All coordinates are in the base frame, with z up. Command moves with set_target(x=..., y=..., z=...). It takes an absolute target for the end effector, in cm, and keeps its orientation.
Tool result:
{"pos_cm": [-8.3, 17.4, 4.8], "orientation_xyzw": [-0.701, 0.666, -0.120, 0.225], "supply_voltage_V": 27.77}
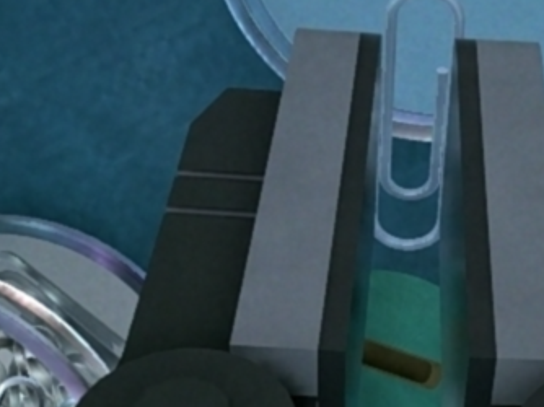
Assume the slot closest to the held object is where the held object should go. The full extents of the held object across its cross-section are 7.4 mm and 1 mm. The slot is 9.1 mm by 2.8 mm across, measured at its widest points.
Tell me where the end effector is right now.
[-8.3, 17.4, 4.8]
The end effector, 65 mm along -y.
set_target(x=-8.3, y=10.9, z=4.8)
